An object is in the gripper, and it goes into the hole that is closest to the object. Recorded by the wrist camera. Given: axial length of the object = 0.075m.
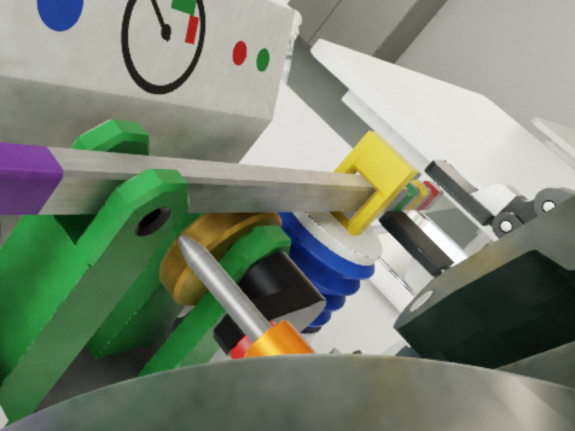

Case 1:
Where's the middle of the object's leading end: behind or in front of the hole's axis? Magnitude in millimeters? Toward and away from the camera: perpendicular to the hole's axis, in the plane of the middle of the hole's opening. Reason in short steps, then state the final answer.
Leading end at (181, 238), hole at (153, 221)
Gap along the axis ≈ 6.1 mm
Pushed straight in, it lands at (168, 220)
Its miss has a component of 8.7 px away from the viewer
Scale that way ≈ 1.74 px/mm
Offset = 8.7 / 1.74 = 5.0 mm
=> Behind, 5.0 mm

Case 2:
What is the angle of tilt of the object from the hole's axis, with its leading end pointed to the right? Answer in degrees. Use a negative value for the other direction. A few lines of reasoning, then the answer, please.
Leading end at (181, 238)
30 mm back along its center line: (257, 329)
If it were straight, that would be at (253, 331)
The difference has a component of 4.7 px to the right
At about 4.31 px/mm, that's 4.7 / 4.31 = 1.1 mm
Its tail end leans asin(1.1 / 30) = 2° that way, so its leading end points to the left
=> -2

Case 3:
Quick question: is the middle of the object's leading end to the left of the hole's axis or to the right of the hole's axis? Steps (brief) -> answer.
Leading end at (181, 238), hole at (153, 221)
Gap along the axis ≈ 6.1 mm
Pushed straight in, it lands at (168, 220)
Its miss has a component of 12.8 px to the right
Scale that way ≈ 3.97 px/mm
Offset = 12.8 / 3.97 = 3.2 mm
=> Right

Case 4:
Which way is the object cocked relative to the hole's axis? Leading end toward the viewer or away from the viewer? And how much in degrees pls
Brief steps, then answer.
If it were straight, the object would be seen about 66° from end-on
It's seen about 67° from end-on
Its tail end leans 67 - 66 = 1° away from the viewer, so its leading end points toward the viewer
=> Toward, 1°

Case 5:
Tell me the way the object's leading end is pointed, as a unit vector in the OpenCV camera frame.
[-0.60, -0.66, 0.45]

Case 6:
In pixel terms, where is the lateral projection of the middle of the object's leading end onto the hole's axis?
(166, 239)

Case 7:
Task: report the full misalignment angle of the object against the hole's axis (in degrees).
2°
